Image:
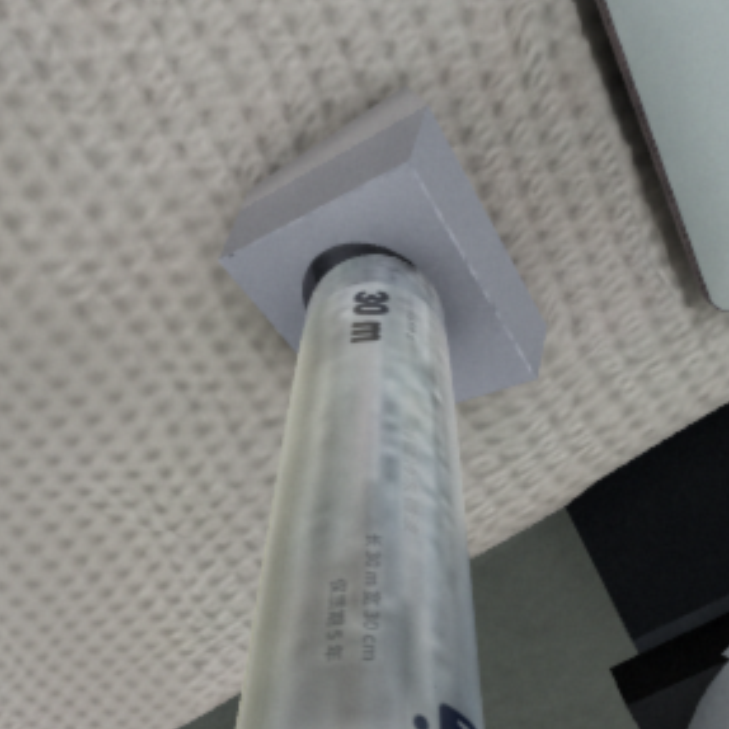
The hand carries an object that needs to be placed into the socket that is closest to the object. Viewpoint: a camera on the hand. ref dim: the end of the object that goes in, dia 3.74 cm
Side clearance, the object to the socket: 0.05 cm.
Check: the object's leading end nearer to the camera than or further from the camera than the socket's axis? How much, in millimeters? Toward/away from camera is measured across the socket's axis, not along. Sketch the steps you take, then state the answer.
Leading end at x=375, y=323, socket at x=370, y=306
Gap along the axis ≈ 6.0 mm
Pushed straight in, it lands at x=380, y=307
Its miss has a component of 2.3 px nearer to the camera
Scale that way ≈ 2.89 px/mm
Offset = 2.3 / 2.89 = 0.8 mm
Final answer: nearer, 0.8 mm
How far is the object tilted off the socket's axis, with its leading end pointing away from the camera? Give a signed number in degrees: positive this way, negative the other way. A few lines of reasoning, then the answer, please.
If it were straight, the object would be seen about 44° from end-on
It's seen about 26° from end-on
Its tail end leans 44 - 26 = 18° nearer to the camera, so its leading end points further from the camera
Final answer: +18
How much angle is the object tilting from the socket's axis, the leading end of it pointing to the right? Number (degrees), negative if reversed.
-7
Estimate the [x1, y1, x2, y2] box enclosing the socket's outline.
[302, 242, 439, 360]
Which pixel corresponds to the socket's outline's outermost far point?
x=354, y=355
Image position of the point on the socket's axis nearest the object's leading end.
x=365, y=321
